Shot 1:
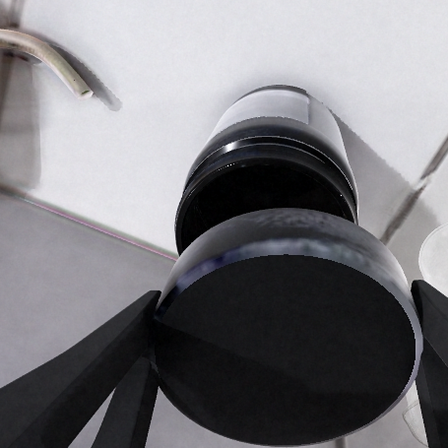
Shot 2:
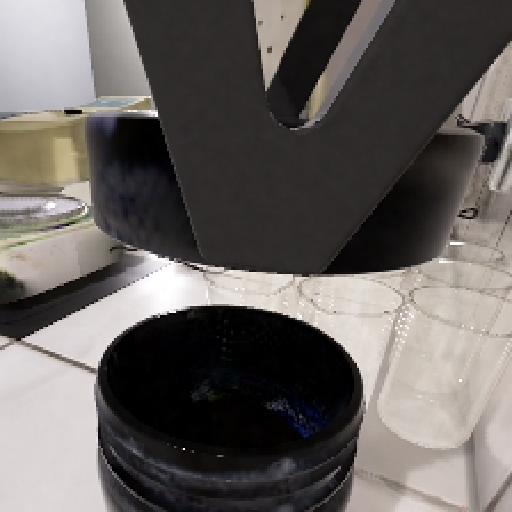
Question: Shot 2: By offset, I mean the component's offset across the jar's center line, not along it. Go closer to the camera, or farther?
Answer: Closer.

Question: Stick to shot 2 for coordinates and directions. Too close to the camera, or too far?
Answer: Too far.

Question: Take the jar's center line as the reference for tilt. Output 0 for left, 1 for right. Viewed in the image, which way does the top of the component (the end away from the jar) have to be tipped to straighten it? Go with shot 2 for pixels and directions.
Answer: 0

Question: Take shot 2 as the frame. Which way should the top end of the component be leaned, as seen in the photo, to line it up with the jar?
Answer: Left

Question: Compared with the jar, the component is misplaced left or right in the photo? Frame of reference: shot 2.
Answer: Right

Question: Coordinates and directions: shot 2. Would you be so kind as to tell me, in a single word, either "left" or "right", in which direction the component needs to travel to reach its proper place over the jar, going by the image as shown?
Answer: left

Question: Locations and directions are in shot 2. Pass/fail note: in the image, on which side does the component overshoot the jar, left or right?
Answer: Right
